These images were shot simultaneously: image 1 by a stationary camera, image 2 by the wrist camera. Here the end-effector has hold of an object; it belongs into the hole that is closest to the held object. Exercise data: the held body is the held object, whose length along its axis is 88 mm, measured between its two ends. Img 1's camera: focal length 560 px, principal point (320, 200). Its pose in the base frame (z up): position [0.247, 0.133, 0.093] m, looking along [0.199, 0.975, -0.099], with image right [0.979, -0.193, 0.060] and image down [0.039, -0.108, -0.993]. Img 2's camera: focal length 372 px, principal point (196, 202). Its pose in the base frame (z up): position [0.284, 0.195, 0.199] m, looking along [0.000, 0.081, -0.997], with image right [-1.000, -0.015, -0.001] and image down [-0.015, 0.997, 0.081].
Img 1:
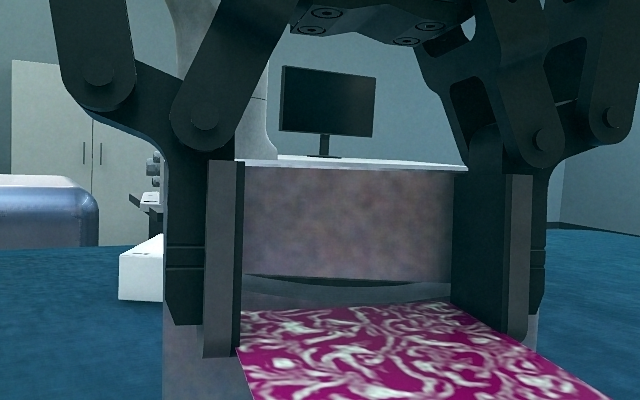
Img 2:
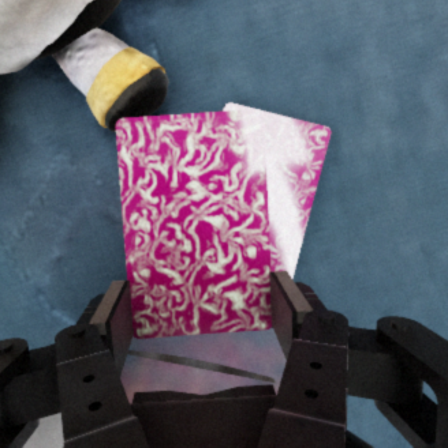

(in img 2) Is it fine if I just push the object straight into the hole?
Not yet. Swing the object's rear end 15 deg right, pivoting on its leading end. Then guide it straight in.
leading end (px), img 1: (341, 306)
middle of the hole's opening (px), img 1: (338, 290)
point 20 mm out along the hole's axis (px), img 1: (341, 313)
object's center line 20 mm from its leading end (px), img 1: (371, 335)
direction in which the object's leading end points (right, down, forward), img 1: [-0.27, -0.11, 0.96]
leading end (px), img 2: (203, 334)
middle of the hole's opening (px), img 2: (197, 363)
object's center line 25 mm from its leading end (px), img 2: (199, 273)
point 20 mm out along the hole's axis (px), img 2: (208, 316)
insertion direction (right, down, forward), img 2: [-0.20, 0.98, 0.08]
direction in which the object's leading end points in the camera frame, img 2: [0.06, 0.99, 0.08]
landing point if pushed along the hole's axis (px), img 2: (197, 362)
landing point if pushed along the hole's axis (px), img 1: (339, 293)
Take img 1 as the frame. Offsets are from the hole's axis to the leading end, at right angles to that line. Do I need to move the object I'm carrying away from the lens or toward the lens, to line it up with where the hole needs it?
I need to move it toward the lens.
